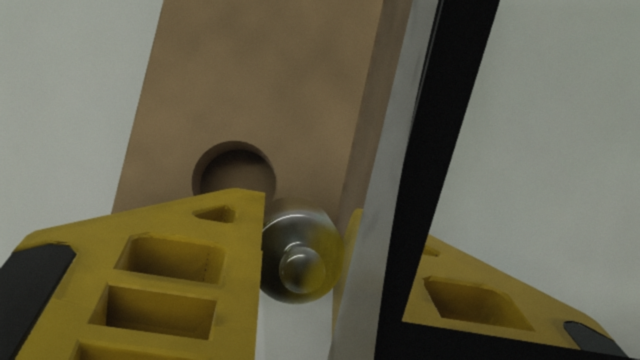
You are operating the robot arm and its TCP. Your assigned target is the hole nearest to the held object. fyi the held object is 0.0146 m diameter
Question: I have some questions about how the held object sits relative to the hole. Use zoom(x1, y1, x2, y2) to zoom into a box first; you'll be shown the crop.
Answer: zoom(100, 30, 430, 360)
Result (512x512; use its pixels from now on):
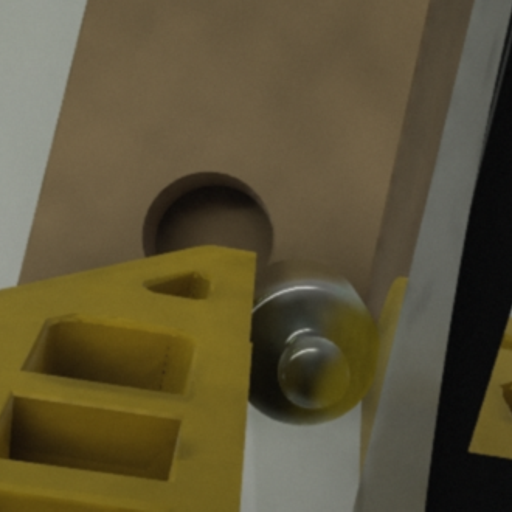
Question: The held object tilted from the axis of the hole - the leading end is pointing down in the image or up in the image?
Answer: Up
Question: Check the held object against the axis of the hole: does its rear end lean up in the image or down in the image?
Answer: Down
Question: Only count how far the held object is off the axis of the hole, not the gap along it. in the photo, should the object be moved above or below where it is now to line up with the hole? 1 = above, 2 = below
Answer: 1
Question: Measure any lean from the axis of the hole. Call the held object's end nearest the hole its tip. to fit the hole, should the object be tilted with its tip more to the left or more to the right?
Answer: right
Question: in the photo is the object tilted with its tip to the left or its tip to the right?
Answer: left
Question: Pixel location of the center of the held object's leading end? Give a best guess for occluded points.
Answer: (295, 324)
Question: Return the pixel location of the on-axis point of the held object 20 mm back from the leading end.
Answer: (313, 374)
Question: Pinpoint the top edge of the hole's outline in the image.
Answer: (208, 171)
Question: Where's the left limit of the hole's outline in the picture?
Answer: (141, 236)
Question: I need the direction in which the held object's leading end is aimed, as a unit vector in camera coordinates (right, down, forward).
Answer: [-0.12, -0.15, 0.98]
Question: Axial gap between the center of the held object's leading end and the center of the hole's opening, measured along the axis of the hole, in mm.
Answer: Can't tell exactly when looking along the axis: about 4 to 18 mm. A side view would settle it.
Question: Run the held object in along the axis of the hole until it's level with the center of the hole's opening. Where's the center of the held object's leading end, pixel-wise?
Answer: (295, 324)
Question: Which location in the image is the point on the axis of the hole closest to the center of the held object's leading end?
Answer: (200, 228)
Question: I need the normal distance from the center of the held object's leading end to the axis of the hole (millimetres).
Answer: 14.5 mm
